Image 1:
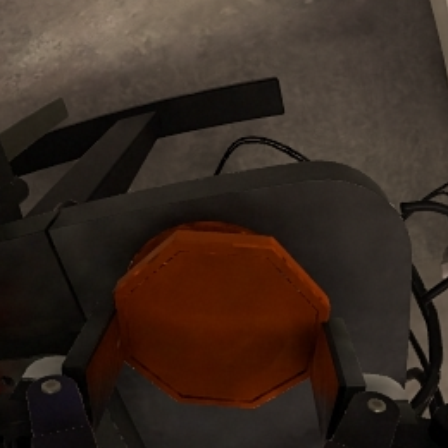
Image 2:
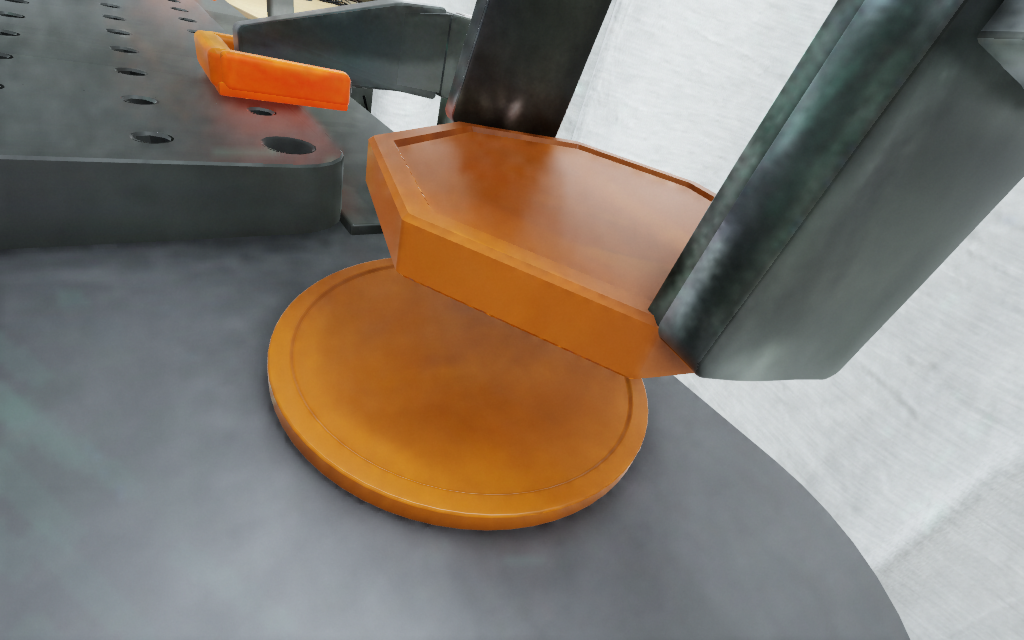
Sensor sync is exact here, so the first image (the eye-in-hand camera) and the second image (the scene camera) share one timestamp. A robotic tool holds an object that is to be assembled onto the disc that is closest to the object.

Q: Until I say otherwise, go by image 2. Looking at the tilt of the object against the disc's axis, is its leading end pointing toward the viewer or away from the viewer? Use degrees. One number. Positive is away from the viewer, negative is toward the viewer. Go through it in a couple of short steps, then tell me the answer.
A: If it were straight, the object would be seen about 69° from end-on
It's seen about 70° from end-on
Its rear end leans 70 - 69 = 1° away from the viewer, so its leading end points toward the viewer
Final answer: -1
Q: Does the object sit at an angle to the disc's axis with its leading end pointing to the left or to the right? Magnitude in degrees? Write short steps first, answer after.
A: Leading end at (585, 235)
10 mm back along its center line: (608, 172)
If it were straight, that would be at (609, 173)
The difference has a component of 0.7 px to the left
At about 6.97 px/mm, that's 0.7 / 6.97 = 0.1 mm
Its rear end leans asin(0.1 / 10) = 1° that way, so its leading end points to the right
Final answer: 1 degree right
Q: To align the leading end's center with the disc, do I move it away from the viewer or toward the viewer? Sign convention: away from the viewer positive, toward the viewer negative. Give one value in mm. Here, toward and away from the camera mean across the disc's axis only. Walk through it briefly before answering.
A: Image 2: leading end at (585, 235), disc at (473, 346)
Image 1: leading end at (220, 322), disc at (210, 306)
Let g be the gap along the axis, d the offset away from image 2's camera, and s the offset to the right in image 2
s ≈ 12.4 mm
In image 2 it looks 20.9 mm out along the axis: 0.79 g + 0.61 d - 0.06 s = 20.9
In image 1 it looks 3.8 mm across the axis (right is positive): -0.87 d + 0.49 s = 3.8
Solving: g = 25.4 mm, d = 2.6 mm
Final answer: -2.6
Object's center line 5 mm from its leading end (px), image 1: (219, 331)
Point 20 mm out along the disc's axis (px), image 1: (206, 340)
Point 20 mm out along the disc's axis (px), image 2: (498, 248)
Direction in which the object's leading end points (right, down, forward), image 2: [-0.24, 0.81, 0.54]
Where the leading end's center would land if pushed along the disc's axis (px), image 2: (540, 358)
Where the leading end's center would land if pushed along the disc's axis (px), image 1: (223, 279)
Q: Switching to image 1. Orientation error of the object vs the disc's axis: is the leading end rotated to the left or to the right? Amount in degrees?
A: 1 degree right
